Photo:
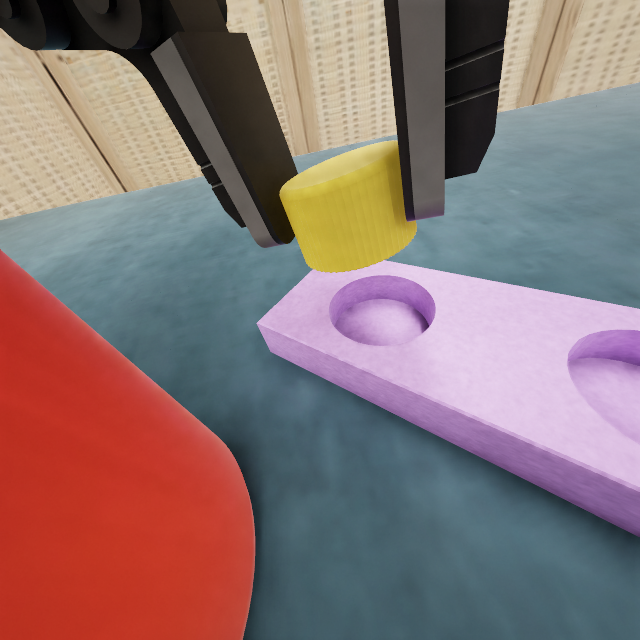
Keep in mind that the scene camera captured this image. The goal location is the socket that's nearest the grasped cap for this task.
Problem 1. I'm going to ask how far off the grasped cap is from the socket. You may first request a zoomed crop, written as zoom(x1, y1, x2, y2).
zoom(220, 110, 510, 400)
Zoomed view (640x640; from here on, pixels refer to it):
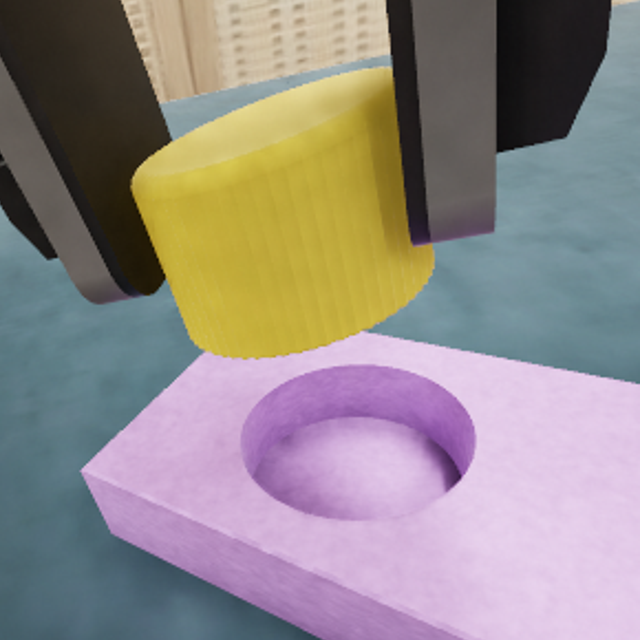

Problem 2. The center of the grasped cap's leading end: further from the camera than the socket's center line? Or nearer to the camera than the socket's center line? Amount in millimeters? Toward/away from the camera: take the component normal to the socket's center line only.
1.9 mm further

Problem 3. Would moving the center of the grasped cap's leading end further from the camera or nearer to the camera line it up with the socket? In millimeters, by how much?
1.9 mm nearer

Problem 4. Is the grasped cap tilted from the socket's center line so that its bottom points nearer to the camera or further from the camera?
nearer

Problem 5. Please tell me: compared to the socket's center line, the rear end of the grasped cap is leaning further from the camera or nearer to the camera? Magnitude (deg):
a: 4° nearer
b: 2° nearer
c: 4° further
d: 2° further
c

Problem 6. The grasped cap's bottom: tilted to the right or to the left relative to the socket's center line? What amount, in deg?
10° right

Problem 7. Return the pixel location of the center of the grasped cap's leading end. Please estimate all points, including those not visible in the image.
(304,291)

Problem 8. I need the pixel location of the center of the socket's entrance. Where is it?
(352,431)

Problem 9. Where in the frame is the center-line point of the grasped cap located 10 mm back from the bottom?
(282,207)

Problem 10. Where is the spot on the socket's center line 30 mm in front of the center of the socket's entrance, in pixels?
(350,220)

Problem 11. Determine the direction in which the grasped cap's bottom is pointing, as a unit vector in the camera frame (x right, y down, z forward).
[0.33, 0.73, 0.60]

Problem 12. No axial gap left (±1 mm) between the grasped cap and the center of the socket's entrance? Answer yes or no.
no

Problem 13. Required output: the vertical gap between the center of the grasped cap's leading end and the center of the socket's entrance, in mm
21.4

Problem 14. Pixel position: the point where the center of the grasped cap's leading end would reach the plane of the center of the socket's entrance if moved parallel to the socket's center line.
(313,424)

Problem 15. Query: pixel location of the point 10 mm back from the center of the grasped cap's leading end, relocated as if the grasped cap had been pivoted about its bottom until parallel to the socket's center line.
(297,206)

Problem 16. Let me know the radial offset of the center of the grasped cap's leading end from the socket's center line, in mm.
5.8
